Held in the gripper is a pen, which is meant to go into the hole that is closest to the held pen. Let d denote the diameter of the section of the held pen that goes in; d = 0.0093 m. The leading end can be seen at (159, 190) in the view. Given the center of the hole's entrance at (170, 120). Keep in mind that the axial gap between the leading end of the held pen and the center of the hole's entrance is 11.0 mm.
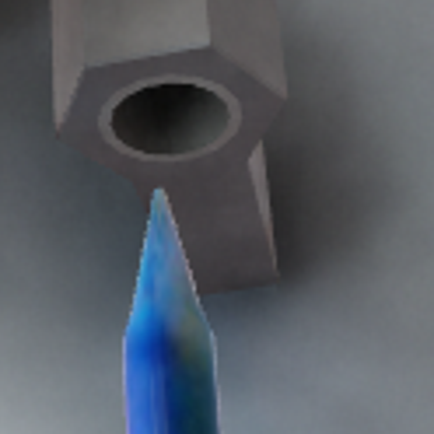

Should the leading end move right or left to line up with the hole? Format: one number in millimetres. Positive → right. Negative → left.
1.8
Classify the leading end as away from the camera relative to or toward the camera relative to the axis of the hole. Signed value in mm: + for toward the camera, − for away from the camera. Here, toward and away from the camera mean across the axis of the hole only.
2.5
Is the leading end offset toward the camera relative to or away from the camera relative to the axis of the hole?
toward
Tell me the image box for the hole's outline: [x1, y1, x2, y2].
[110, 82, 230, 155]
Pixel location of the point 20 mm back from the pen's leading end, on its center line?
(170, 355)
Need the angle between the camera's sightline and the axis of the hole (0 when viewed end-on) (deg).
54°
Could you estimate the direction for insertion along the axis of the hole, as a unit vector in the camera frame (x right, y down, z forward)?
[-0.08, -0.90, 0.42]
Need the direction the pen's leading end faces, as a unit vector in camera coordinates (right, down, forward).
[-0.08, -0.91, 0.41]
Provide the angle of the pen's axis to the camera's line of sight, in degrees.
57°
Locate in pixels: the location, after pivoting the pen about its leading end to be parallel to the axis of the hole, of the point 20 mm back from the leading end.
(171, 354)
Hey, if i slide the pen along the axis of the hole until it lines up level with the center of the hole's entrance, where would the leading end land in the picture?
(153, 108)
